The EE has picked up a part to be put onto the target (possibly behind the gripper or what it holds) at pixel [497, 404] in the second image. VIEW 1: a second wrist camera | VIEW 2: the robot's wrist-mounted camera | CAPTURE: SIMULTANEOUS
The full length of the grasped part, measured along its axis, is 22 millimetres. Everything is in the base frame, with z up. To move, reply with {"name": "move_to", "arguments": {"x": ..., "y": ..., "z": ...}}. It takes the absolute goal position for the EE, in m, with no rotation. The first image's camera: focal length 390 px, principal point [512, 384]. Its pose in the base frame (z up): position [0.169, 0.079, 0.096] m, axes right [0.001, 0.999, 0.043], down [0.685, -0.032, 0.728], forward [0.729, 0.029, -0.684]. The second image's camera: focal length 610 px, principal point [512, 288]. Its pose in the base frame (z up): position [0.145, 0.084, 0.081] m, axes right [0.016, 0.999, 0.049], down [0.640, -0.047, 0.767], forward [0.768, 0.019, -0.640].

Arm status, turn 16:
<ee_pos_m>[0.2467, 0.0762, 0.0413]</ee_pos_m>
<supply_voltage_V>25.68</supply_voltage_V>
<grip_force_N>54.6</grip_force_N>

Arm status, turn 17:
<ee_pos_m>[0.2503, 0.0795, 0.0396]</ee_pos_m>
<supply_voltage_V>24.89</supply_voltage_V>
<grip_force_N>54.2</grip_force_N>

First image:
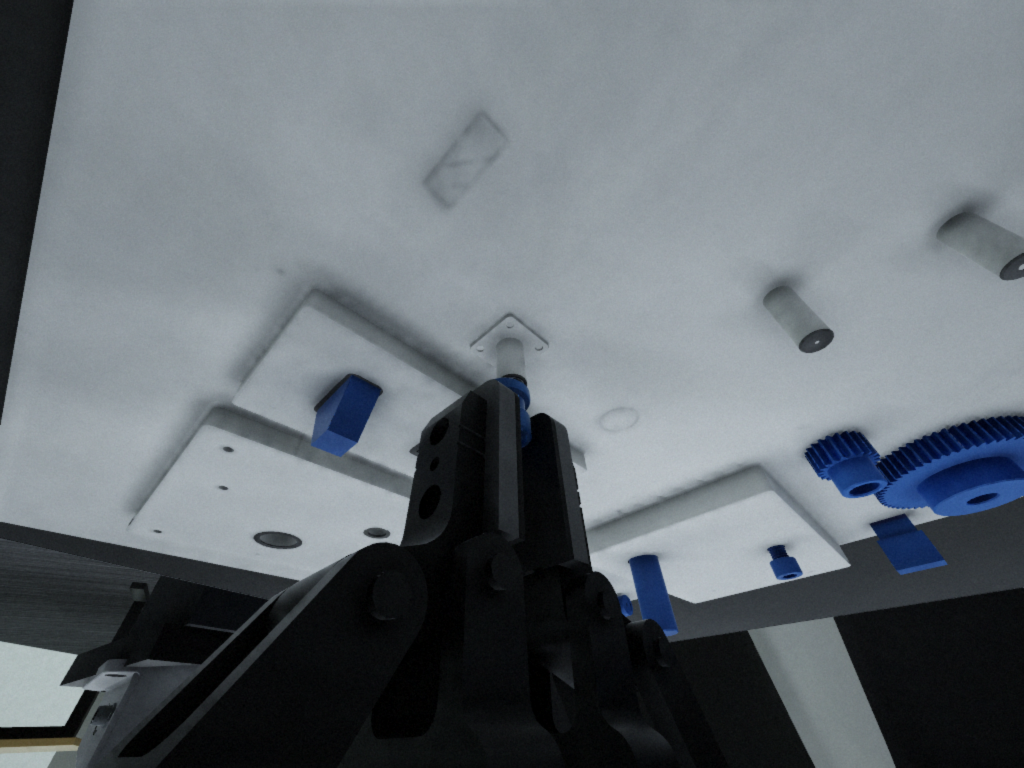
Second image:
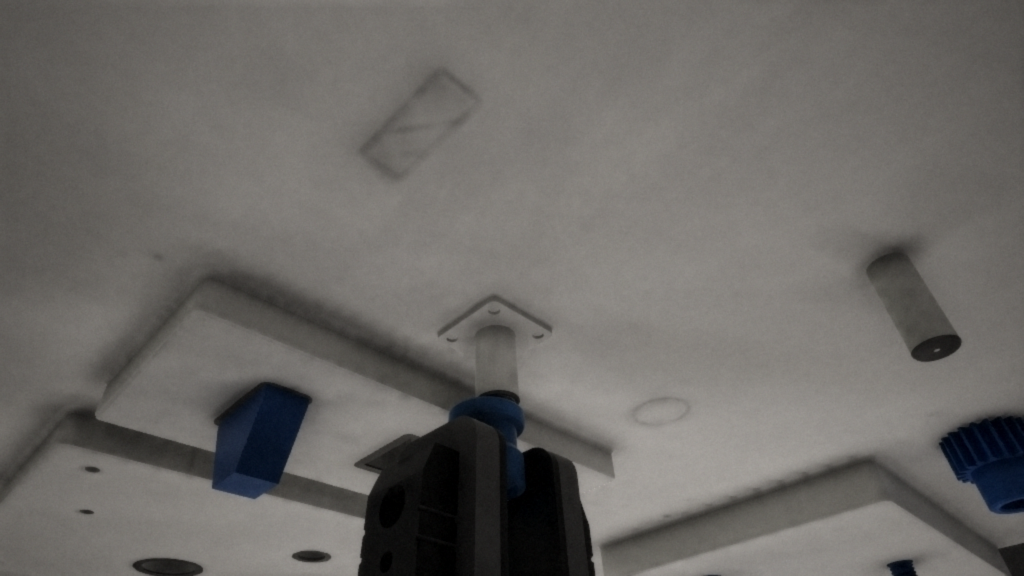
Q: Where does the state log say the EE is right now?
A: [0.2503, 0.0795, 0.0396]

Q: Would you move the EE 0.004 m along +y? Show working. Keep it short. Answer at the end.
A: Now at [0.2503, 0.0795, 0.0396]
Move by [0.0000, 0.0040, 0.0000]
x: 0.2503 + 0.0000 = 0.2503
y: 0.0795 + 0.0040 = 0.0835
z: 0.0396 + 0.0000 = 0.0396
Answer: {"name": "move_to", "arguments": {"x": 0.2503, "y": 0.0835, "z": 0.0396}}

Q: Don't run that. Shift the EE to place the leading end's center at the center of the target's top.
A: {"name": "move_to", "arguments": {"x": 0.2475, "y": 0.0818, "z": 0.0392}}

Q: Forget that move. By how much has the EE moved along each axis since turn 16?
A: [0.0036, 0.0033, -0.0017]

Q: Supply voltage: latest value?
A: 24.89 V
